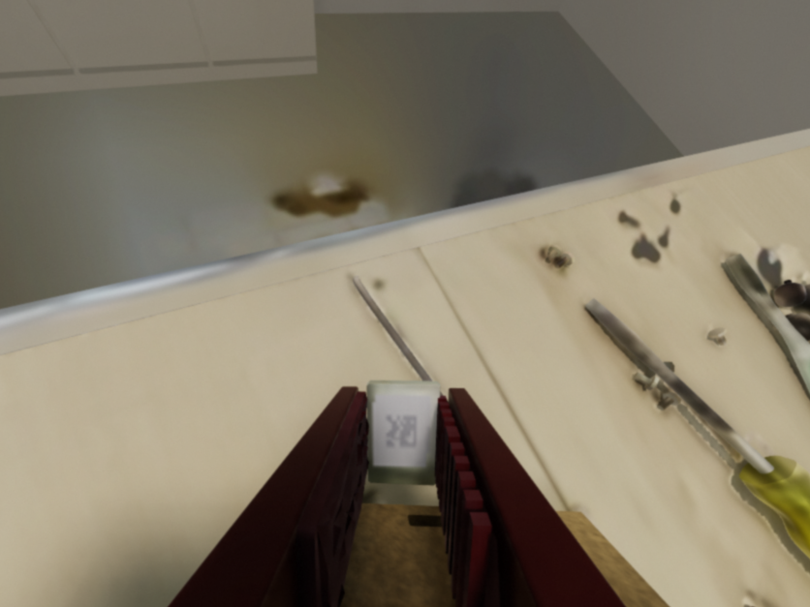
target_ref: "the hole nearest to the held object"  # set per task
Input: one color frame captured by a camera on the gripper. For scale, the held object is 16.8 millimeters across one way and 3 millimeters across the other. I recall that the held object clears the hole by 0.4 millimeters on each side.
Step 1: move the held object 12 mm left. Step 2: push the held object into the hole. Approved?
Not yet. That move goes the wrong way. Swing the held object's rear end 7.8° right, pivoting on its leading end. Turn it 9.0° counterclockwise, as seen from its rear end. Shift the held object 12 mm right. Then push it straight in.
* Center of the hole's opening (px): (443, 521)
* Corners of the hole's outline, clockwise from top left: (407, 514), (473, 516), (479, 527), (409, 525)
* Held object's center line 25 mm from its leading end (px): (403, 385)
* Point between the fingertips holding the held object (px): (402, 431)
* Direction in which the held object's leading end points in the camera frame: [-0.02, 0.97, 0.22]
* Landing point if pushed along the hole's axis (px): (397, 508)
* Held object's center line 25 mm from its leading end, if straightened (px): (418, 387)
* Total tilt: 7.8°
